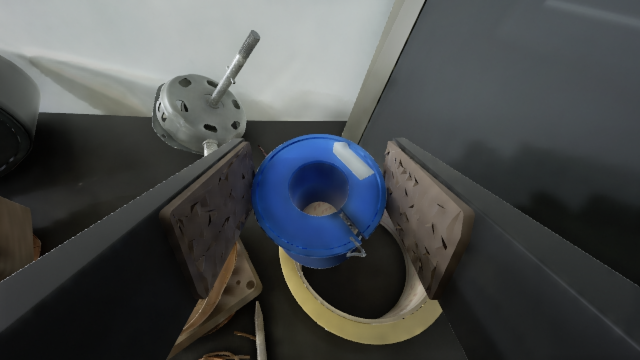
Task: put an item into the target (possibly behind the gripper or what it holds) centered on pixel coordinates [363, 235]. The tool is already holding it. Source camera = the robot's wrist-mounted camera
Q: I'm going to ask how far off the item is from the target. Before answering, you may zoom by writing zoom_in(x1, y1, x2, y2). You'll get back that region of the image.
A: zoom_in(160, 20, 500, 360)
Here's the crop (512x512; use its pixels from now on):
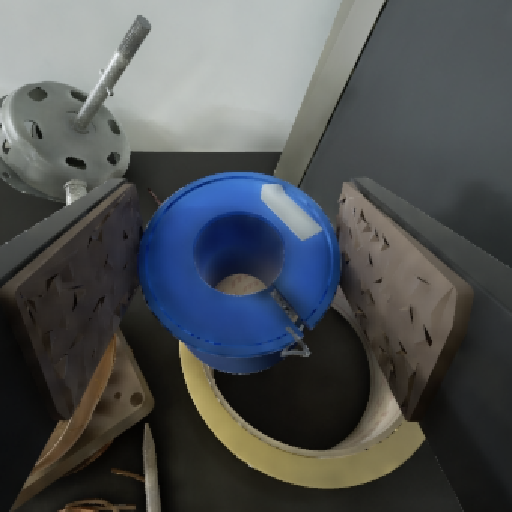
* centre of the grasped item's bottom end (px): [240, 302]
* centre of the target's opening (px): [306, 325]
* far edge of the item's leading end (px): [255, 244]
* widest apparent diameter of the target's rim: 226 px
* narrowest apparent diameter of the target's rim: 198 px
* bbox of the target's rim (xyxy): [202, 240, 417, 450]
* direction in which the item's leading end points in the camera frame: [0.01, 0.47, 0.88]
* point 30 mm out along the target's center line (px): [322, 289]
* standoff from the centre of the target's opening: 0.0081 m
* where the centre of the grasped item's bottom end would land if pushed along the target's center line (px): [241, 310]
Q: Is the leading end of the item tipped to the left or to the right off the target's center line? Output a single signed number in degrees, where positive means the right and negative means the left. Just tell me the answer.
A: -2
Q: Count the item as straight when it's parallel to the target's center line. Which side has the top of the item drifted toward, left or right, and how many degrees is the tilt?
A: Right, 2°
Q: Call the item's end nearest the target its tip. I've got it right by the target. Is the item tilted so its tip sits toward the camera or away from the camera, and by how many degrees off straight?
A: Tip away from the camera, 8°
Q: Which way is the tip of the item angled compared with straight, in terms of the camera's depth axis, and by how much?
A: Away from the camera, 8°
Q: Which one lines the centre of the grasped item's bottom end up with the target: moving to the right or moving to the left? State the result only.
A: right
